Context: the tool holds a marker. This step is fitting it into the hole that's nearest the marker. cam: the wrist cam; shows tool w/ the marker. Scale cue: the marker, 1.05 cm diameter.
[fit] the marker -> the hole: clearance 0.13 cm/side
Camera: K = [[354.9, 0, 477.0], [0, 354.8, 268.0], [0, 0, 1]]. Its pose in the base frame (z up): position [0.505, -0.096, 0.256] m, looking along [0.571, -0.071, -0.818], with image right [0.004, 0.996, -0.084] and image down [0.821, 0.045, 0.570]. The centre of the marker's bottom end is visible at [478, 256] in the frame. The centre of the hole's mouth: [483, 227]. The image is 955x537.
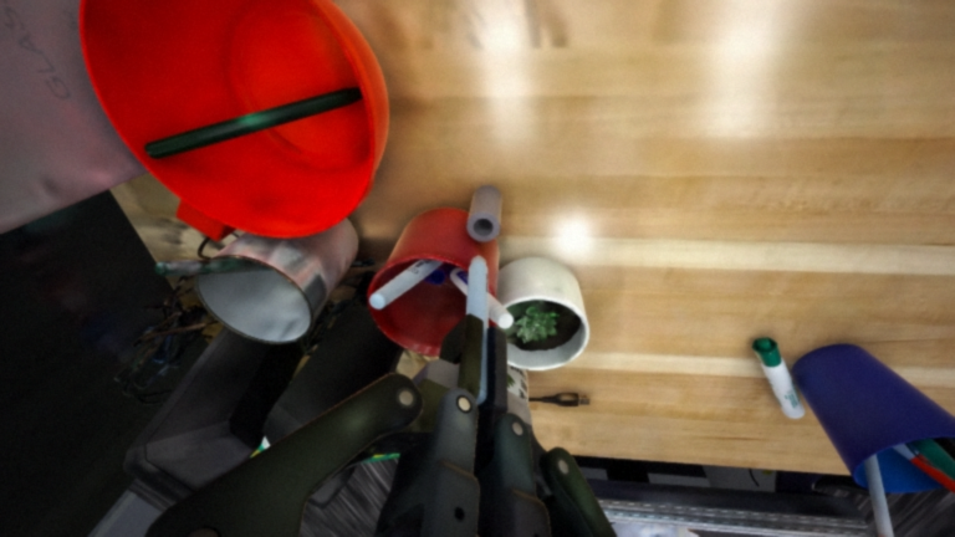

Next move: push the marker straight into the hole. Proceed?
No. Swing the marker's rear end 3.7 degrees left and 3.1 degrees farther from the camera, pivoting on its leading end. Then guide it straight in.
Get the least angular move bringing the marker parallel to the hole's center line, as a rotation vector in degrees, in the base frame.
[4, 3, 0]
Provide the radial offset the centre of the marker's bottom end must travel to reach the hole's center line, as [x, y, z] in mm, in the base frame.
[-0.1, 0.3, 0.0]
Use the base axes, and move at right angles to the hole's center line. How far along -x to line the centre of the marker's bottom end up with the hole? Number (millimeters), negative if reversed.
0.1
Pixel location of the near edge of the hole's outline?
[484, 218]
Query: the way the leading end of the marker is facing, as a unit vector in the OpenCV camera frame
[0.01, -0.53, 0.85]
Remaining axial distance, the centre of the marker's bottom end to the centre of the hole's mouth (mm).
35.1 mm
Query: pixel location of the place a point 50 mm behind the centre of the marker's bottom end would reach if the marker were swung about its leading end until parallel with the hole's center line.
[469, 313]
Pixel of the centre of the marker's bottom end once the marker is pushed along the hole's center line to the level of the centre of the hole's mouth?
[482, 227]
